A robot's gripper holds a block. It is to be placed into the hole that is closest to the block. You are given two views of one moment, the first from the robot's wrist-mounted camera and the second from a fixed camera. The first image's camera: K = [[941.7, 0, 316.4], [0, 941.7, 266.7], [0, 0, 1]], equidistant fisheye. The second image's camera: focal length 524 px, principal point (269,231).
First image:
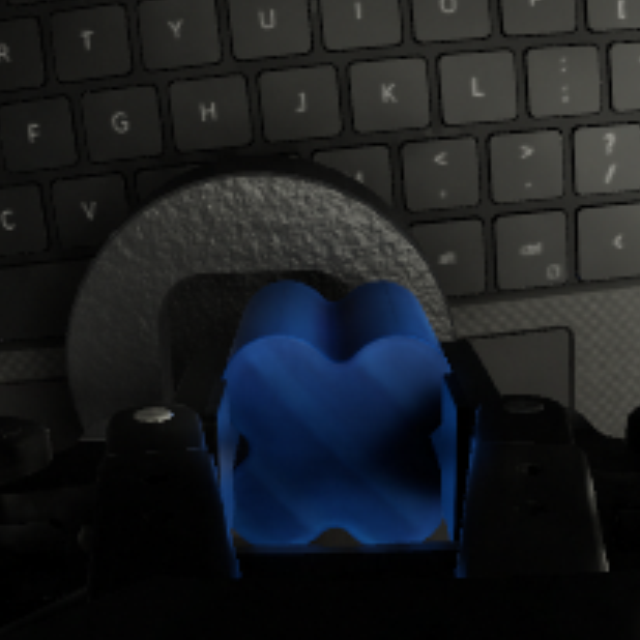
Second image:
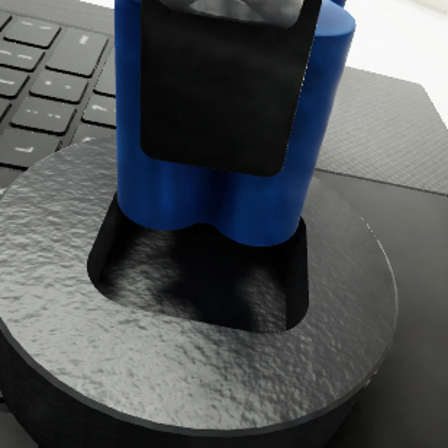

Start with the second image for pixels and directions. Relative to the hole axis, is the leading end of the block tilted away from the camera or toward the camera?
away
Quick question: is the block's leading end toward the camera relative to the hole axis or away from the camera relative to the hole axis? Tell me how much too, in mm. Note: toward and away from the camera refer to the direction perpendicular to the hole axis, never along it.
away, 14.2 mm
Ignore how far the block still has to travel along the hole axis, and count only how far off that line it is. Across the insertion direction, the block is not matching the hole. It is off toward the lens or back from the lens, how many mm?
Back from the lens, 14.2 mm.
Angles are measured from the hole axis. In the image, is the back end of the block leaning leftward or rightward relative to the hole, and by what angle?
Leftward, 5°
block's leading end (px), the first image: (333,370)
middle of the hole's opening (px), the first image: (260,369)
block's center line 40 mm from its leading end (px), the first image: (338,444)
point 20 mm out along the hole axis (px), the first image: (257,410)
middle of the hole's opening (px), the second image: (208,241)
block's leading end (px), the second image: (215,182)
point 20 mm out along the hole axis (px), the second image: (230,157)
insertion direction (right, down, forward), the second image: [-0.26, 0.73, 0.64]
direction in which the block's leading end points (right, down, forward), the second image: [-0.17, 0.73, 0.66]
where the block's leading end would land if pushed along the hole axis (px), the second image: (212,196)
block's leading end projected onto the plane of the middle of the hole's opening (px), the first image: (332,363)
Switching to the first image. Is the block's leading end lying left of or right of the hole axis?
right
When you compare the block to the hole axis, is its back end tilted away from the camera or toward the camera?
toward
